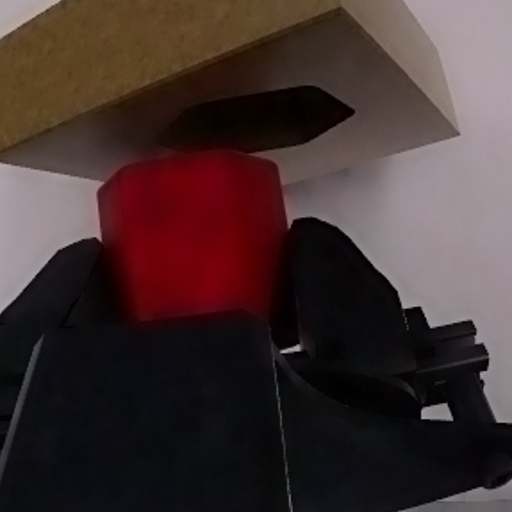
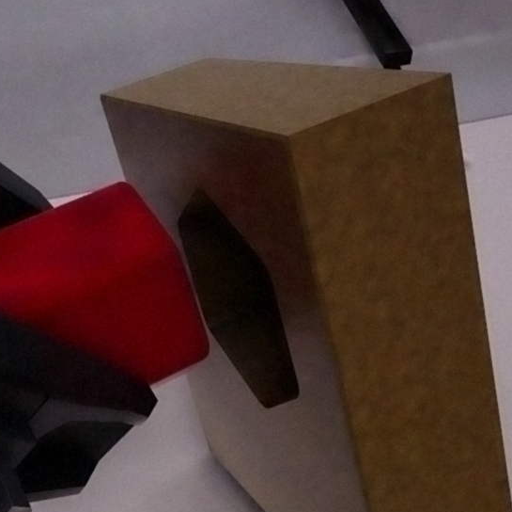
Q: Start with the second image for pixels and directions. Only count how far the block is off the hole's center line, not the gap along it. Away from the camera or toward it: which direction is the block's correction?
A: Toward the camera.
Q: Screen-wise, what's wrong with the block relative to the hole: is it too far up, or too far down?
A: It's too far up on the screen.
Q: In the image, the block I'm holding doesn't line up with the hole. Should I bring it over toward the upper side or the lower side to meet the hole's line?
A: lower
